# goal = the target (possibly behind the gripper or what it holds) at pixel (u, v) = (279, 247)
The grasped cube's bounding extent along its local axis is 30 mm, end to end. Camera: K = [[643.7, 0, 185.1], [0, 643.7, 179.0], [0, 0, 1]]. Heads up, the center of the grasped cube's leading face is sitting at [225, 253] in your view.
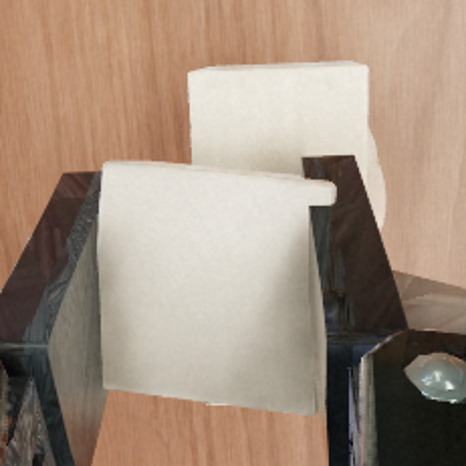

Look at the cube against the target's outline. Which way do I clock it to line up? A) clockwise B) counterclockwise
B
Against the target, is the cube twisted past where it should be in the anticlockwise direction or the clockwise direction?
clockwise
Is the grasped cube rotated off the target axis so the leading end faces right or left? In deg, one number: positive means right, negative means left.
0
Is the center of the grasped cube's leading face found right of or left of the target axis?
left
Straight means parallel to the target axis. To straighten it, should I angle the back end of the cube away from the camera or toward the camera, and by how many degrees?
Away from the camera, 10 degrees
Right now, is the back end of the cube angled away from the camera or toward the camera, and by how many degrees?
Toward the camera, 10 degrees
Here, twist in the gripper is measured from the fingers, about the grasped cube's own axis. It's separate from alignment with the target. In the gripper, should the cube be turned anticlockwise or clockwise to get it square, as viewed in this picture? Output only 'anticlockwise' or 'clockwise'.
anticlockwise
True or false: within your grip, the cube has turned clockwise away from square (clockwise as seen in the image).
True
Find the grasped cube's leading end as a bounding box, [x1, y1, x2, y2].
[132, 160, 321, 348]
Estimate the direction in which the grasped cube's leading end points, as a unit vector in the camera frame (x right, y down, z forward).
[0.12, -0.02, 0.99]
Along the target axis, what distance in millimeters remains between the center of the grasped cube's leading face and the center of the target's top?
5 mm
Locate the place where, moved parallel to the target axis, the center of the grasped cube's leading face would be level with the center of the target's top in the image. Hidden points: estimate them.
[227, 245]
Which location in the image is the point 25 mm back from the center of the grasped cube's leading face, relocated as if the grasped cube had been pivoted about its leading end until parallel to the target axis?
[209, 313]
